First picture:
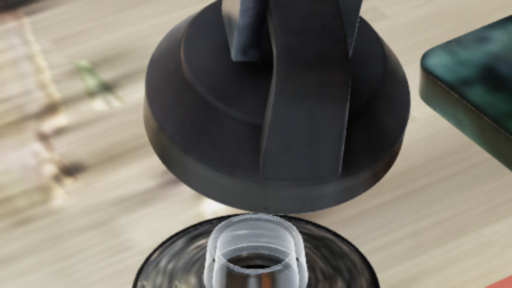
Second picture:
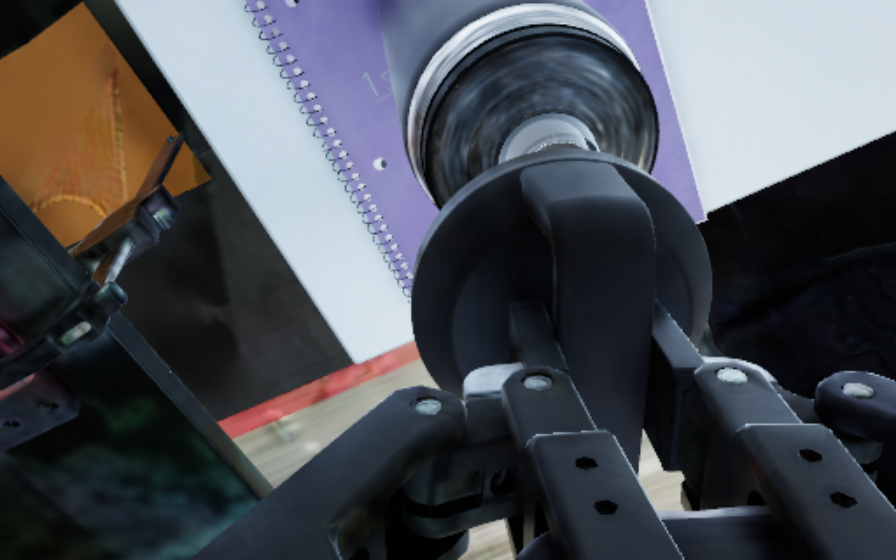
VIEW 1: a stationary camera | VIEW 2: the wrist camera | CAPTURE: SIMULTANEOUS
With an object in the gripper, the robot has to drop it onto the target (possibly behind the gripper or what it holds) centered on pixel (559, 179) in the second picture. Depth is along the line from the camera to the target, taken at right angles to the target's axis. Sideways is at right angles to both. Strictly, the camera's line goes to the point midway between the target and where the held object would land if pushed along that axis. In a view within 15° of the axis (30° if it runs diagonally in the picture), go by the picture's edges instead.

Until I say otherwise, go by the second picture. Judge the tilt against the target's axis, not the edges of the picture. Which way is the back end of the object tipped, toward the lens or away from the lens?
Toward the lens

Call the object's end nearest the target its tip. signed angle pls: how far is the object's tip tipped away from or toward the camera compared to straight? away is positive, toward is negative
+11°

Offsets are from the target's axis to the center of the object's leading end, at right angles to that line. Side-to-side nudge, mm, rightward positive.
15.4 mm

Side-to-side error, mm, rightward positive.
-15.4 mm

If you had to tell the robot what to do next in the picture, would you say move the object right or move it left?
I'd say move it right.

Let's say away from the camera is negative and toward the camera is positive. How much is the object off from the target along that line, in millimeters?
-11.0 mm

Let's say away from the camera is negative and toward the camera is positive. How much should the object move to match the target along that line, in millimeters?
+11.0 mm

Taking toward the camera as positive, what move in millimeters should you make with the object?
11.0 mm
